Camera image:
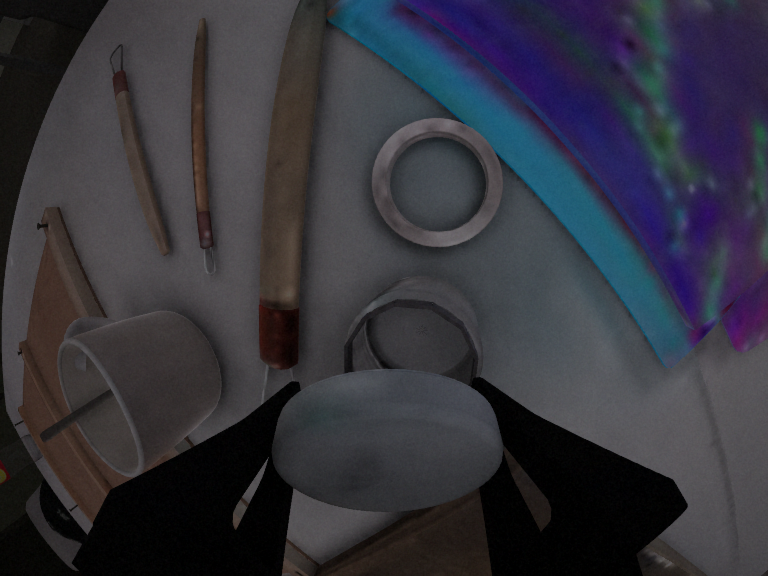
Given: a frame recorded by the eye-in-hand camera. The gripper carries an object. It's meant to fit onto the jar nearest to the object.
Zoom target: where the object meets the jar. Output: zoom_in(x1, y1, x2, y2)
zoom_in(250, 206, 620, 576)
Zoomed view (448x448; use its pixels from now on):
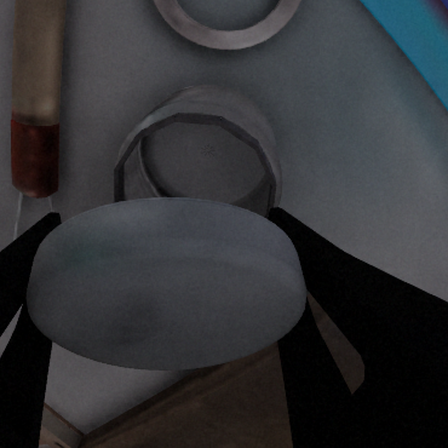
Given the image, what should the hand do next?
Tilt the object's tail end 16.3° left and 18.6° toward the camera, pivoting on its leading end. Shift the object 0.9 mm left and 2.2 mm toward the camera. Then guide it straight on.
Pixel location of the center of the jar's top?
x=192, y=198
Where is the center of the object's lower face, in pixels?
x=166, y=286
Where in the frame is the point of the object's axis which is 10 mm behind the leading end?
x=166, y=324
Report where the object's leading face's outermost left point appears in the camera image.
x=33, y=269
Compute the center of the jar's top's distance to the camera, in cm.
13.4 cm
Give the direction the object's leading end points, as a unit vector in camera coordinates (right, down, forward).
[-0.01, -0.54, 0.84]
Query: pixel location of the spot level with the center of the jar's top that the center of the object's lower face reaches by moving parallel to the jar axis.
x=193, y=205
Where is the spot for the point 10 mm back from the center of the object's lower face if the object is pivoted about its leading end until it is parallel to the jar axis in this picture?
x=156, y=313
